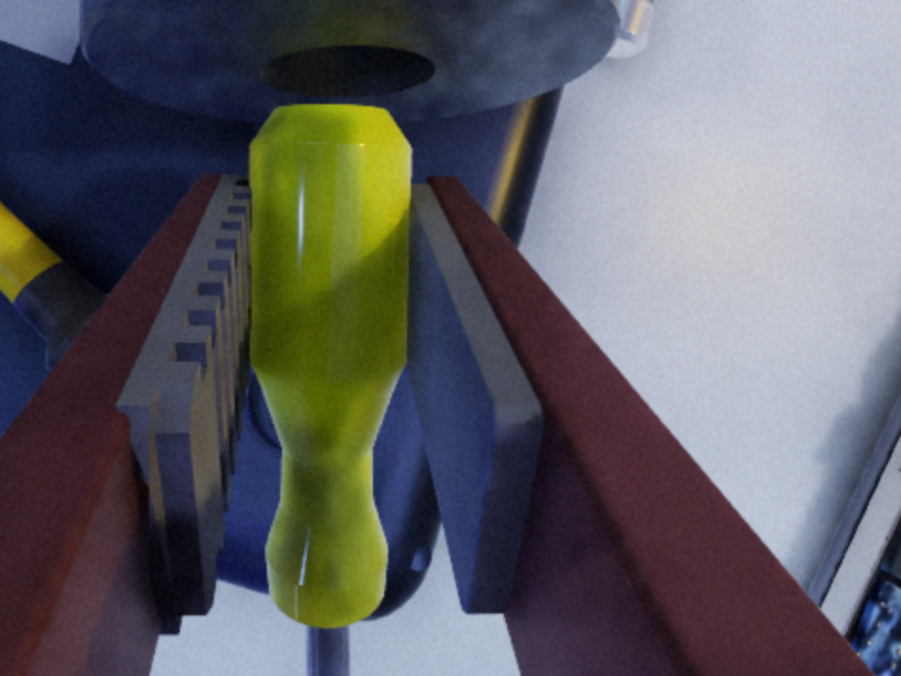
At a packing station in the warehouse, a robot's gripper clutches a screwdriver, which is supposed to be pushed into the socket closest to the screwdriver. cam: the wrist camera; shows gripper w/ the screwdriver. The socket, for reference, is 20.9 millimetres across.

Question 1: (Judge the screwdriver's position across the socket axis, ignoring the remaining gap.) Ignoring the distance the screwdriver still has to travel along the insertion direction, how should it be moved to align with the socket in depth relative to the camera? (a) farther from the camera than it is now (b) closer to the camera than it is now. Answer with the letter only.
a
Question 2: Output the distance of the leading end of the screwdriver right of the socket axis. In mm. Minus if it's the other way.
-2
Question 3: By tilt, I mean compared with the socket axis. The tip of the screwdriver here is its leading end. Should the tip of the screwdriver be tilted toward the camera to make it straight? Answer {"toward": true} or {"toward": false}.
{"toward": false}
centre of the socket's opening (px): (347, 75)
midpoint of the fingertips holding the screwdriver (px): (328, 247)
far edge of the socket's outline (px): (346, 97)
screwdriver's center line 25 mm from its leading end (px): (329, 320)
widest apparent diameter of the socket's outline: 176 px
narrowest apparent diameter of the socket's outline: 52 px
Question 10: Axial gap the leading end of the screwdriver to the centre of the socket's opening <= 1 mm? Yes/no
no
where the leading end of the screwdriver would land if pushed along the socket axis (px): (329, 71)
